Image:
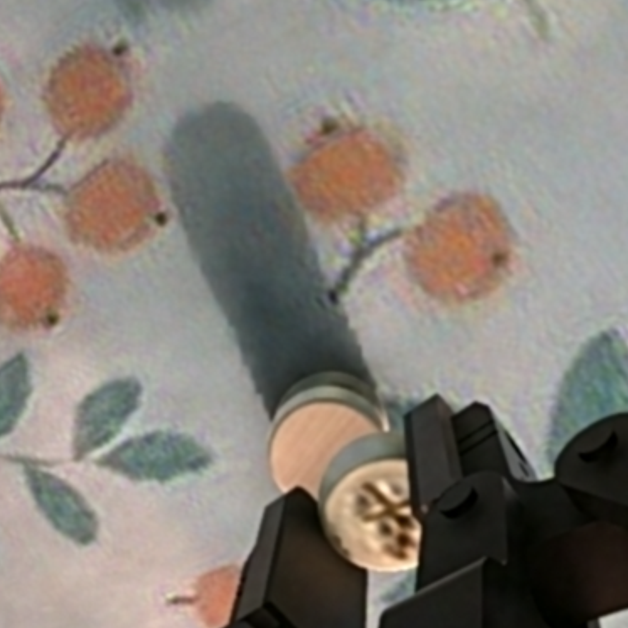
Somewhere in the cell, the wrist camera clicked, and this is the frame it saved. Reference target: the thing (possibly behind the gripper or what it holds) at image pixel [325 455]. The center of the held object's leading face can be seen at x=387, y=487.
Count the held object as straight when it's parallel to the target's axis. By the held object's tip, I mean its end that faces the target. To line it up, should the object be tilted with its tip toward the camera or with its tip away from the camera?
Tilt it 10° with its tip away from the camera.
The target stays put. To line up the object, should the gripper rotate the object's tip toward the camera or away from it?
Rotate the tip 10° away from the camera.
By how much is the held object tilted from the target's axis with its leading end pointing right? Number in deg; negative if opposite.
-4
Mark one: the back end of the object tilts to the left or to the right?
right
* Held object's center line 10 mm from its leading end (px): x=390, y=516
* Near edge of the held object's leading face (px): x=395, y=428
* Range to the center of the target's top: 16.7 cm
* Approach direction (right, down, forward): [-0.04, -0.29, 0.96]
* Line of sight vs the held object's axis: 30°
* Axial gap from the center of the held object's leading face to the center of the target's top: 16 mm
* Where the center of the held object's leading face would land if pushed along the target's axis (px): x=387, y=459
